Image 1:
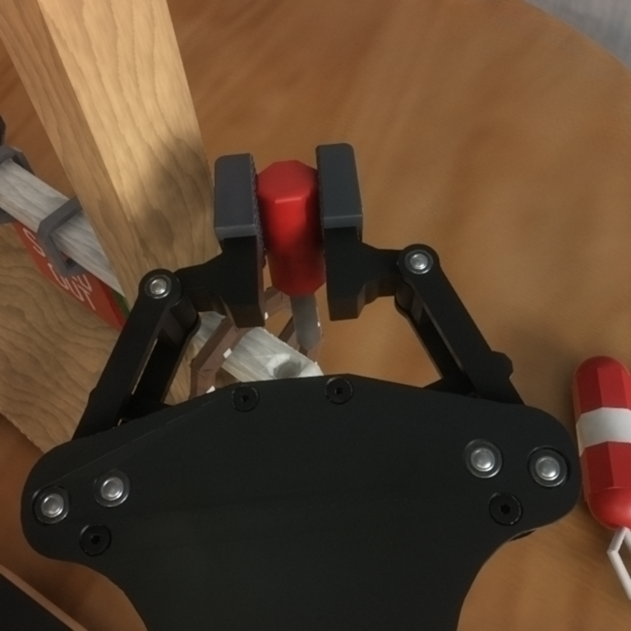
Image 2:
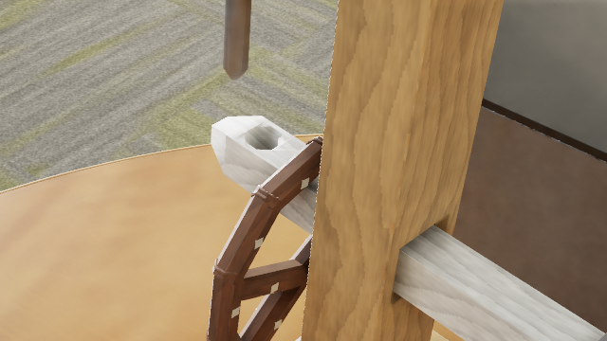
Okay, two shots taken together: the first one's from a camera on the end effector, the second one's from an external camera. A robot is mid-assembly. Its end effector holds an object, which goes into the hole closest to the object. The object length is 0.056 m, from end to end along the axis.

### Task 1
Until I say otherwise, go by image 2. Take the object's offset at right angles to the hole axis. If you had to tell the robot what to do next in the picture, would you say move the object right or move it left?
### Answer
I'd say move it right.

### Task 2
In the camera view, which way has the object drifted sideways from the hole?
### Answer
To the left

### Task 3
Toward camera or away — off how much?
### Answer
3.7 mm away from the camera.

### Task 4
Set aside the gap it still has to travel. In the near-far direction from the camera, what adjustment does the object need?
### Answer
Move it nearer the camera.

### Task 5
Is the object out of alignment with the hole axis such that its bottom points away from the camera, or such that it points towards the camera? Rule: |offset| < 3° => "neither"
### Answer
away

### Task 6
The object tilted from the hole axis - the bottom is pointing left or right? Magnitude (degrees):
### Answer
0°
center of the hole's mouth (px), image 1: (284, 367)
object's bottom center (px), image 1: (309, 346)
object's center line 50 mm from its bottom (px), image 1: (289, 200)
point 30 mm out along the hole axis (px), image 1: (271, 304)
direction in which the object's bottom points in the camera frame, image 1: [0.08, 0.64, 0.76]
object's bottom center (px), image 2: (235, 77)
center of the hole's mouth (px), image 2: (264, 138)
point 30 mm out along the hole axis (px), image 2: (271, 35)
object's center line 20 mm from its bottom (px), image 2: (238, 9)
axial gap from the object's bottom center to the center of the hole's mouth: 15.0 mm
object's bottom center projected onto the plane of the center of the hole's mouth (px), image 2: (232, 127)
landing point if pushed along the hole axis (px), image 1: (313, 376)

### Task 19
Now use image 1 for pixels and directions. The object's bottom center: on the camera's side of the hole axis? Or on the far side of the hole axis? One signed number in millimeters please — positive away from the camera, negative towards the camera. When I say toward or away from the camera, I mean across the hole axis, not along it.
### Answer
-4.5

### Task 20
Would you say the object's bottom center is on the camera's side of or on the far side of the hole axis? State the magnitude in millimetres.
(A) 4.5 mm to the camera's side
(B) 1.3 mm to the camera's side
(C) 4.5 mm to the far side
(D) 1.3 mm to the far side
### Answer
A

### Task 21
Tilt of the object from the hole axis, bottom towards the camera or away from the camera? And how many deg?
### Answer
towards, 4°
